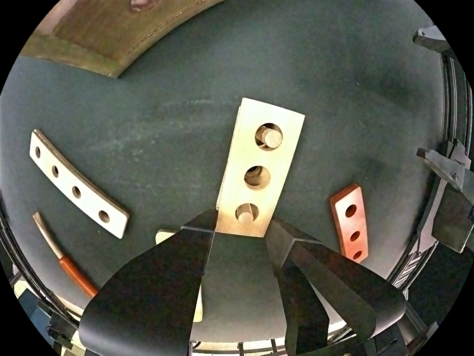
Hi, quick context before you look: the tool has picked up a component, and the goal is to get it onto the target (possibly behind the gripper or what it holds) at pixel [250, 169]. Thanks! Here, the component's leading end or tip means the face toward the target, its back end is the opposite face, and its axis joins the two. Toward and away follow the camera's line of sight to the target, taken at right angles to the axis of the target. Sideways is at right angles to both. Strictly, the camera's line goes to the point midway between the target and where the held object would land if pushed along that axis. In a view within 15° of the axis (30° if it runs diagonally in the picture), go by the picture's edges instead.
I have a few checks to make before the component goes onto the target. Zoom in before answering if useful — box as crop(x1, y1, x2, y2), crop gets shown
crop(160, 70, 380, 290)
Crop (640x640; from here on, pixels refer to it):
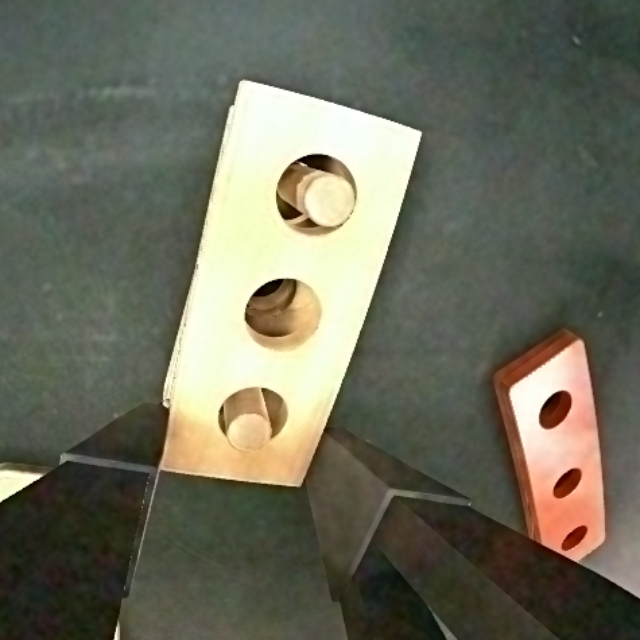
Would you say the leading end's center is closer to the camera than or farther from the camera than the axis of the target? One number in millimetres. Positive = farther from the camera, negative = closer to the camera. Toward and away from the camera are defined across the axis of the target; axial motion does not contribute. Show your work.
Leading end at (275, 306), target at (263, 289)
Gap along the axis ≈ 17.0 mm
Pushed straight on, it lands at (261, 280)
Its miss has a component of 9.3 px closer to the camera
Scale that way ≈ 4.72 px/mm
Offset = 9.3 / 4.72 = 2.0 mm
Answer: -2.0
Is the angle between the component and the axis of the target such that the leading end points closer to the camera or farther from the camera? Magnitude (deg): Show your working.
If it were straight, the component would be seen about 21° from end-on
It's seen about 25° from end-on
Its back end leans 25 - 21 = 4° farther from the camera, so its leading end points closer to the camera
Answer: Closer, 4°
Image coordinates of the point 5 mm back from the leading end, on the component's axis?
(280, 318)
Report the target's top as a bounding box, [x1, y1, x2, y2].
[163, 102, 373, 442]
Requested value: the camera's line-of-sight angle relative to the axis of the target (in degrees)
18°
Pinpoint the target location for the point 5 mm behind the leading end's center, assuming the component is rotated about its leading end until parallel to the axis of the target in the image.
(279, 316)
